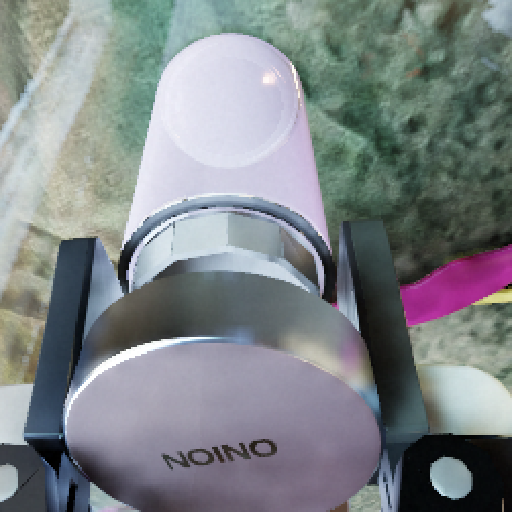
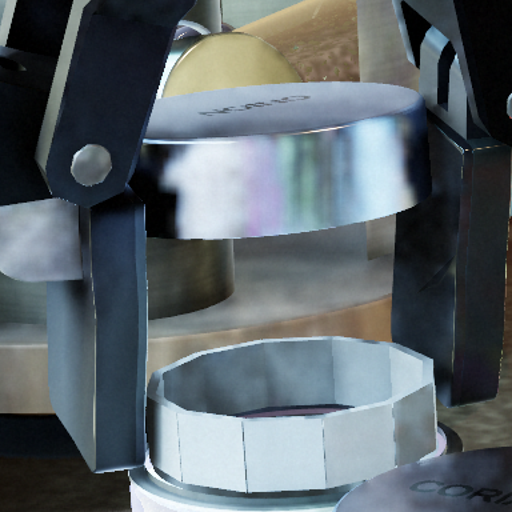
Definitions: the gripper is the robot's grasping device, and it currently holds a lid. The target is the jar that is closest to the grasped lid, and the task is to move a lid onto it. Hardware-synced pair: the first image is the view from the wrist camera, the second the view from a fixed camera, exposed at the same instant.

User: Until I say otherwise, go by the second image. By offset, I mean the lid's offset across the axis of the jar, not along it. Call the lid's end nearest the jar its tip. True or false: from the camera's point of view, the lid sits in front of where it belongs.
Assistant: False
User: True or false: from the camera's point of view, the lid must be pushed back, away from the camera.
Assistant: False
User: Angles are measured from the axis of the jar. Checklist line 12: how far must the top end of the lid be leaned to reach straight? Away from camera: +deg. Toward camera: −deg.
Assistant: -2.6°
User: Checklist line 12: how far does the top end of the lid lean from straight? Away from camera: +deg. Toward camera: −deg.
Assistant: 2.6°
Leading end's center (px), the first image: (223, 380)
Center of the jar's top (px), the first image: (224, 322)
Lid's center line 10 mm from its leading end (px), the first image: (220, 436)
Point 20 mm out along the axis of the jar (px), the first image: (222, 412)
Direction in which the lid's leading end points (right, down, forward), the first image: [0.08, -0.64, 0.77]
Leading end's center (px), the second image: (265, 204)
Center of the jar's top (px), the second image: (291, 376)
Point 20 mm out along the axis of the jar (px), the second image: (281, 225)
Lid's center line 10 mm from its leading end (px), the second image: (258, 127)
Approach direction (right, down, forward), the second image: [0.05, 0.97, 0.26]
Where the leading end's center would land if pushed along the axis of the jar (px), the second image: (275, 357)
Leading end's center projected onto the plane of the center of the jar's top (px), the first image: (224, 286)
